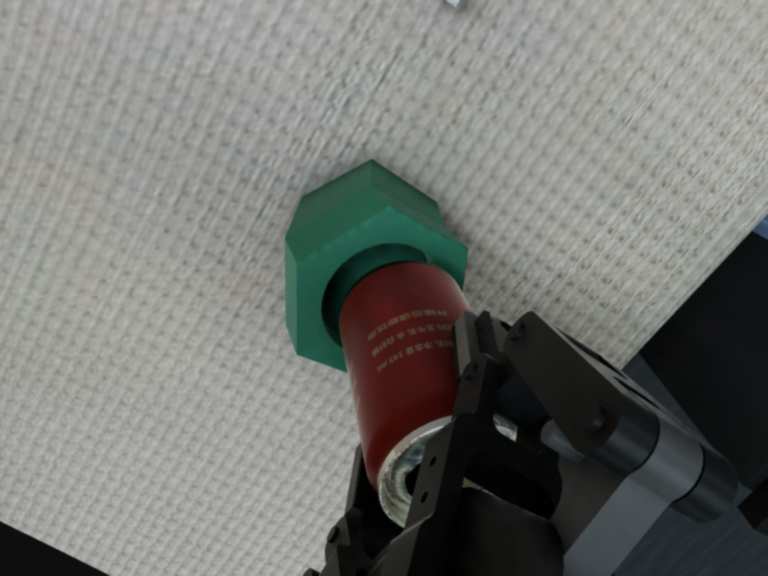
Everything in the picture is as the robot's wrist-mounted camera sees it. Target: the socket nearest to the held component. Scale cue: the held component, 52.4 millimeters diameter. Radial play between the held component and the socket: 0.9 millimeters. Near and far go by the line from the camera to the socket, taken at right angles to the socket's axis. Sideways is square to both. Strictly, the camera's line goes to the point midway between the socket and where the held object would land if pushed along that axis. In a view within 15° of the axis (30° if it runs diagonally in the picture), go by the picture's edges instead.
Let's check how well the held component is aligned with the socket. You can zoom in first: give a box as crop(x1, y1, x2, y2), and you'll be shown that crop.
crop(190, 170, 500, 480)
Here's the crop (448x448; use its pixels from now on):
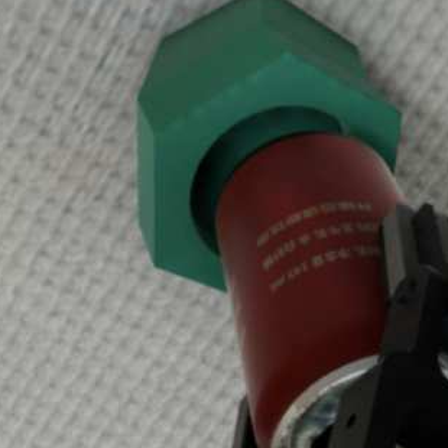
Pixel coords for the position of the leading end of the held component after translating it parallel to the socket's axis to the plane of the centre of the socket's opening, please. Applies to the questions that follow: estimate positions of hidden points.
x=291, y=189
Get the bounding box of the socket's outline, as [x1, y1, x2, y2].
[189, 106, 364, 268]
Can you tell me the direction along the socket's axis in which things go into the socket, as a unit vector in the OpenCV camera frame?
[-0.32, -0.45, 0.83]
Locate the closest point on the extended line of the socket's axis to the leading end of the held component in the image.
x=293, y=210
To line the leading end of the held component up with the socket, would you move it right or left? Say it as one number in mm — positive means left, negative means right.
3.1
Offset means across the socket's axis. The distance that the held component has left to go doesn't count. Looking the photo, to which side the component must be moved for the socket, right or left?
Left
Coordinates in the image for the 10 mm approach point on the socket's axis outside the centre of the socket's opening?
x=291, y=207
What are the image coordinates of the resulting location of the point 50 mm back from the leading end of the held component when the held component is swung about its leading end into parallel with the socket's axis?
x=378, y=312
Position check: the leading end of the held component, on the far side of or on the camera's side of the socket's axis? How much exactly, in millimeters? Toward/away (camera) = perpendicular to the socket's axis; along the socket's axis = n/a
far side, 2.1 mm
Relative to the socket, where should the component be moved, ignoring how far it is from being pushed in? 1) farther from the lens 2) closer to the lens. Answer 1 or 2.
2
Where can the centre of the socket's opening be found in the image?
x=279, y=190
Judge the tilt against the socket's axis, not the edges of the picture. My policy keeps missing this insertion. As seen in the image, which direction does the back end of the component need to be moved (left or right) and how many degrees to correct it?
Right, 9 degrees
